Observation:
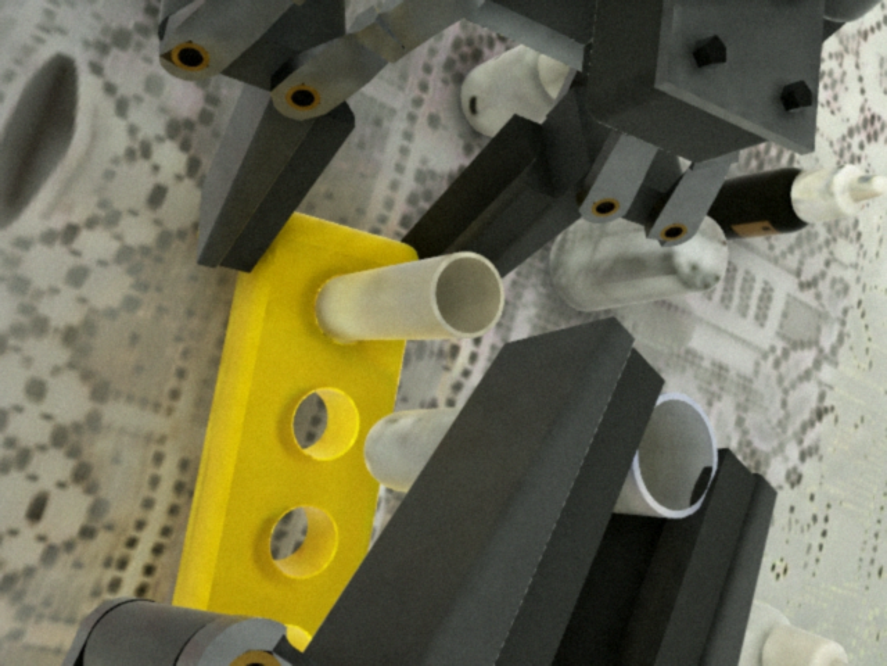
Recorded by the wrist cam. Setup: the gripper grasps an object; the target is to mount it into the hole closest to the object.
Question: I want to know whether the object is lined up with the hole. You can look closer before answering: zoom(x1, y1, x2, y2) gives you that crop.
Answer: zoom(260, 320, 460, 520)
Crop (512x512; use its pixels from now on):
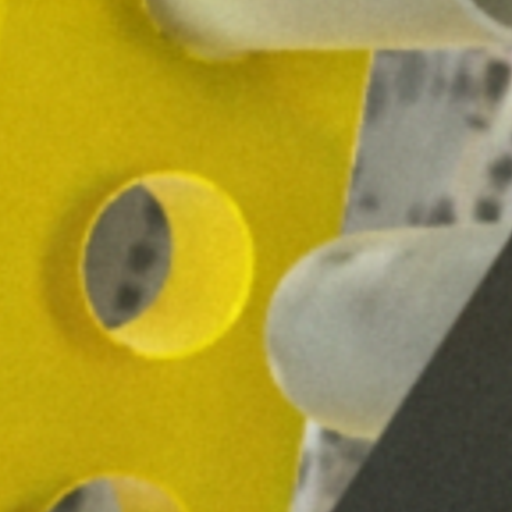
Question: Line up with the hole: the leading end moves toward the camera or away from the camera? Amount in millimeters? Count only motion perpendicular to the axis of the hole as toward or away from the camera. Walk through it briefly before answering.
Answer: Leading end at (328, 334), hole at (168, 265)
Gap along the axis ≈ 30.0 mm
Pushed straight in, it lands at (178, 299)
Its miss has a component of 17.8 px away from the camera
Scale that way ≈ 10.16 px/mm
Offset = 17.8 / 10.16 = 1.8 mm
Answer: toward, 1.8 mm
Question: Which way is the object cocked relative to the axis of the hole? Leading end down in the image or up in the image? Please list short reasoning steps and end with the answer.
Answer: Leading end at (328, 334)
10 mm back along its center line: (396, 335)
If it were straight, that would be at (388, 347)
The difference has a component of 14.1 px up in the image
At about 13.3 px/mm, that's 14.1 / 13.3 = 1.1 mm
Its rear end leans asin(1.1 / 10) = 6° that way, so its leading end points down in the image
Answer: down
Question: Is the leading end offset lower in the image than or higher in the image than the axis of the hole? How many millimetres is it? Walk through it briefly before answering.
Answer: Leading end at (328, 334), hole at (168, 265)
Gap along the axis ≈ 30.0 mm
Pushed straight in, it lands at (178, 299)
Its miss has a component of 31.6 px down in the image
Scale that way ≈ 11.14 px/mm
Offset = 31.6 / 11.14 = 2.8 mm
Answer: lower, 2.8 mm
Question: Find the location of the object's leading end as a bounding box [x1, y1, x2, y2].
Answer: [256, 251, 398, 417]
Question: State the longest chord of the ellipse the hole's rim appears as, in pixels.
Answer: 178 px
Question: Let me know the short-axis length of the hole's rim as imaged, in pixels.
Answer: 162 px
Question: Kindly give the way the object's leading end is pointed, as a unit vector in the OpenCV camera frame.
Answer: [-0.56, 0.10, 0.82]
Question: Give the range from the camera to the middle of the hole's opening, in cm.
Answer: 21.3 cm
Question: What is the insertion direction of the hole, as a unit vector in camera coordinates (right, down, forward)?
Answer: [-0.51, 0.01, 0.86]
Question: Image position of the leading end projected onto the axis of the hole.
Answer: (317, 294)
